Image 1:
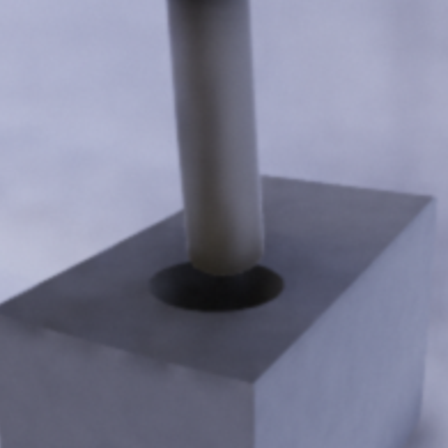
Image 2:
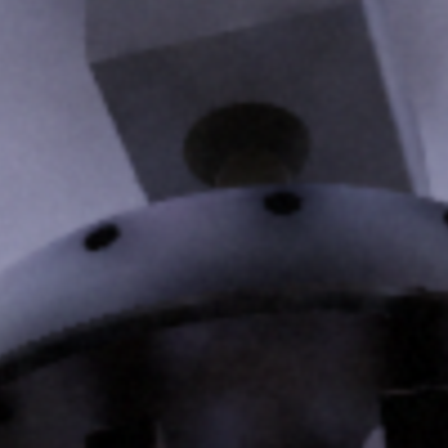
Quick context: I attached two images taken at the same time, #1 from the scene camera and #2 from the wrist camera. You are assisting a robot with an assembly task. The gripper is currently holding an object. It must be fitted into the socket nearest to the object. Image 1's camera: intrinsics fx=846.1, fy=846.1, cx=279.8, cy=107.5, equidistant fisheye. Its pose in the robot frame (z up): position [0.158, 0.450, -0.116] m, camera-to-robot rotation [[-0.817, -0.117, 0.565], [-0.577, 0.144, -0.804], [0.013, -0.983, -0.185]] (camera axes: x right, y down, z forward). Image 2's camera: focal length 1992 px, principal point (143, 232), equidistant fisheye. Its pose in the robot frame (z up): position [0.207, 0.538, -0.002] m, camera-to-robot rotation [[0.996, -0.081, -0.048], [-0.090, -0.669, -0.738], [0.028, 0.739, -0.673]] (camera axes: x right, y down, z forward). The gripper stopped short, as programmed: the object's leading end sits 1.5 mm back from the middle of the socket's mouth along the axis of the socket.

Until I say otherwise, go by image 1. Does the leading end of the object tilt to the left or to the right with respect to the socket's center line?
right
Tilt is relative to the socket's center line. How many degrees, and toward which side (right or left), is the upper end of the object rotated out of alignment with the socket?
4° to the left
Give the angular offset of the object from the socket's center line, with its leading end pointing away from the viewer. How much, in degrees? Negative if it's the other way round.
5
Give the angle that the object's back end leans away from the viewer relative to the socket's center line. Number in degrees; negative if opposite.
-5
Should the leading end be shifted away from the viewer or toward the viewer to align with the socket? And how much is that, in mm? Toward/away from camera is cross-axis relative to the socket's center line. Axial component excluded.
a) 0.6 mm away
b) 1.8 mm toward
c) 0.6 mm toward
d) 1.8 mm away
b
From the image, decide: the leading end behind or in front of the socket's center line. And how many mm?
behind, 1.8 mm
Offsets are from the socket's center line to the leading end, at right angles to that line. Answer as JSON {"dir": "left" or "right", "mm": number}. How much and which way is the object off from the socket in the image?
{"dir": "right", "mm": 1.1}
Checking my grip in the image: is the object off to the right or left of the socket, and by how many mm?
Right, 1.1 mm
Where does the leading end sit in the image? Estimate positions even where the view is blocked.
(226, 264)
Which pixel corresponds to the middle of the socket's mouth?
(216, 283)
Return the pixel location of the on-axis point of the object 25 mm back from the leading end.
(209, 20)
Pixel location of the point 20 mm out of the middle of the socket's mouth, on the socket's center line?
(214, 86)
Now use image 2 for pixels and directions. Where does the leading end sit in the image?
(251, 172)
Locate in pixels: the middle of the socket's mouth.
(247, 148)
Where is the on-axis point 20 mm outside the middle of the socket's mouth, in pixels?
(260, 292)
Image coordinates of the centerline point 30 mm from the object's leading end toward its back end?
(269, 375)
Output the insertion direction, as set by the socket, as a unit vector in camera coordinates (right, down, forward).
[-0.03, -0.74, 0.67]
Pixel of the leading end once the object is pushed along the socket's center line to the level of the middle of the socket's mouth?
(250, 162)
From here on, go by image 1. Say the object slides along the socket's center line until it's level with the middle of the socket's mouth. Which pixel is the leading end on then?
(226, 277)
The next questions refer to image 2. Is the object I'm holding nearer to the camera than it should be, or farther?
It's farther than it should be.
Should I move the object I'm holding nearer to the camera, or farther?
I should move it nearer.
